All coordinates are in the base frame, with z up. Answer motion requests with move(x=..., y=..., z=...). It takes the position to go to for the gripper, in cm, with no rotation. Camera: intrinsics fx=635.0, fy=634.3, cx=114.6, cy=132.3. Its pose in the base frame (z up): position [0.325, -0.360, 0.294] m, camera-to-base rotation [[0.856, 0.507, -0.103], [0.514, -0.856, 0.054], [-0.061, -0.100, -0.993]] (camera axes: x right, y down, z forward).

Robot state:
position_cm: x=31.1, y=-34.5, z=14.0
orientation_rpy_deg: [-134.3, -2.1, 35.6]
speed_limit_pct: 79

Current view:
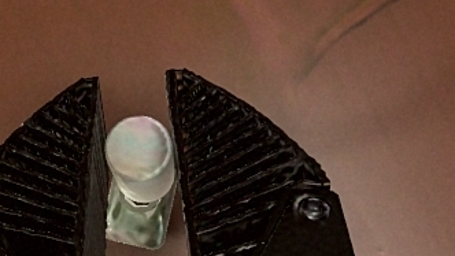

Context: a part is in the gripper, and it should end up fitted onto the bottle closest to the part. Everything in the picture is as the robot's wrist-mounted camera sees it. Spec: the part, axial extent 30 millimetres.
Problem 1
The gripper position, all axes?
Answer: x=31.1, y=-34.5, z=14.0
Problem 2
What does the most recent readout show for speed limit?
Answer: 79%
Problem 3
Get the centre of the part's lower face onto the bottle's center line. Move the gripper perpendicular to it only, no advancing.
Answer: move(x=31.2, y=-35.0, z=14.0)
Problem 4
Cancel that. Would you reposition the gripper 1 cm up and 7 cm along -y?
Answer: move(x=31.1, y=-41.5, z=15.0)
